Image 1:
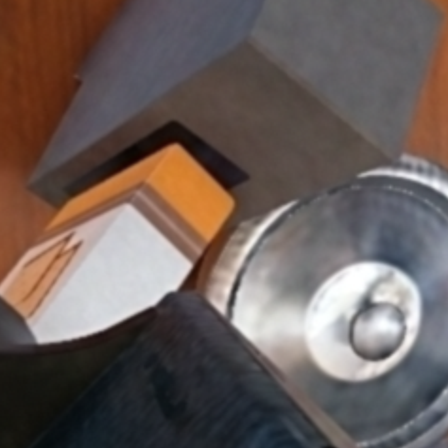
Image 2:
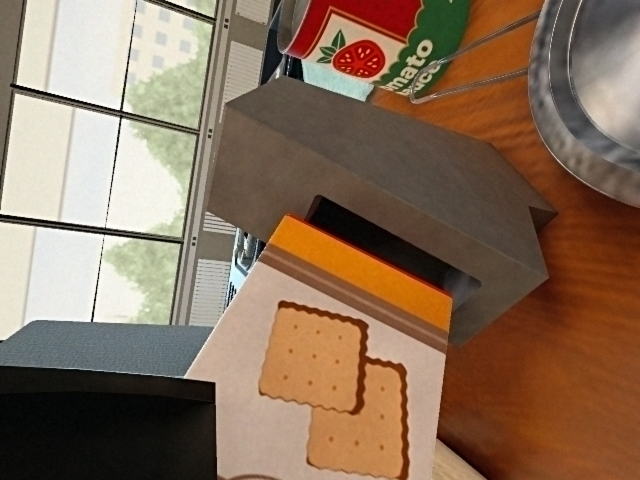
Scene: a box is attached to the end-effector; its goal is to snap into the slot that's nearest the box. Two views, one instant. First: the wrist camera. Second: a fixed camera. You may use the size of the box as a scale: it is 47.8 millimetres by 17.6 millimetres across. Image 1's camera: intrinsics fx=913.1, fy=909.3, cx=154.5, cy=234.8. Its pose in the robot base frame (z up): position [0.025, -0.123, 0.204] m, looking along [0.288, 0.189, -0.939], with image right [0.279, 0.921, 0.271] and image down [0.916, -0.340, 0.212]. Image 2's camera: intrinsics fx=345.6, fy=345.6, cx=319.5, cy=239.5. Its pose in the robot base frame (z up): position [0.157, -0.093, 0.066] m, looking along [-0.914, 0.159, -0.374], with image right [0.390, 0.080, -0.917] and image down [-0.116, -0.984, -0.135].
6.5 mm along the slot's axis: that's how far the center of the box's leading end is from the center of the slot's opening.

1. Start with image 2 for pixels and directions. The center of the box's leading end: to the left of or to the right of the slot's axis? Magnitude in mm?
left, 5.5 mm
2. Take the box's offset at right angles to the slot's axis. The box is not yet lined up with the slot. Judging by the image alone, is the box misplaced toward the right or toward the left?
Toward the left
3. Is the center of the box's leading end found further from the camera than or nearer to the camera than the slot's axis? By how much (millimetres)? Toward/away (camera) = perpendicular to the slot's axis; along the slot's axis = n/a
nearer, 0.5 mm
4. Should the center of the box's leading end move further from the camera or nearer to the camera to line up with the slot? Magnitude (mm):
further, 0.5 mm
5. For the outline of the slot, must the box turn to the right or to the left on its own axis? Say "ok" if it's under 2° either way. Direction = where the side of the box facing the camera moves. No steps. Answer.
ok
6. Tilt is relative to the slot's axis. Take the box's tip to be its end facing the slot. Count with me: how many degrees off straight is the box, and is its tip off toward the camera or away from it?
11 degrees, toward the camera.
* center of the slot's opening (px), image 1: (148, 184)
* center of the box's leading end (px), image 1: (147, 199)
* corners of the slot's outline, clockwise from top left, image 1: (60, 189), (174, 118), (253, 177), (128, 235)
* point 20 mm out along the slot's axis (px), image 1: (113, 258)
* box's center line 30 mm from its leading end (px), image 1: (68, 303)
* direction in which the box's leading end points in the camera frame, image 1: [0.52, -0.71, 0.48]
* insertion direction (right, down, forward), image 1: [0.36, -0.81, 0.46]
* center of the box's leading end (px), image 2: (358, 269)
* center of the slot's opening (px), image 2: (381, 262)
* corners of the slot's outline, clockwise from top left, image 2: (316, 192), (484, 283), (439, 324), (293, 244)
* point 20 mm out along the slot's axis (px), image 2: (367, 312)
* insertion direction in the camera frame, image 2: [0.32, -0.56, 0.77]
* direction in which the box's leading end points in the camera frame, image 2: [0.34, -0.69, 0.64]
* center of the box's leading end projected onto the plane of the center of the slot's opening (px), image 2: (363, 255)
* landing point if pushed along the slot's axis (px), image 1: (158, 175)
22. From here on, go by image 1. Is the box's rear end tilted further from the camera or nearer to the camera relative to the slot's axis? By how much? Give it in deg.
nearer, 1°
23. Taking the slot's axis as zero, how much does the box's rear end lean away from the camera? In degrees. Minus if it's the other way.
-1
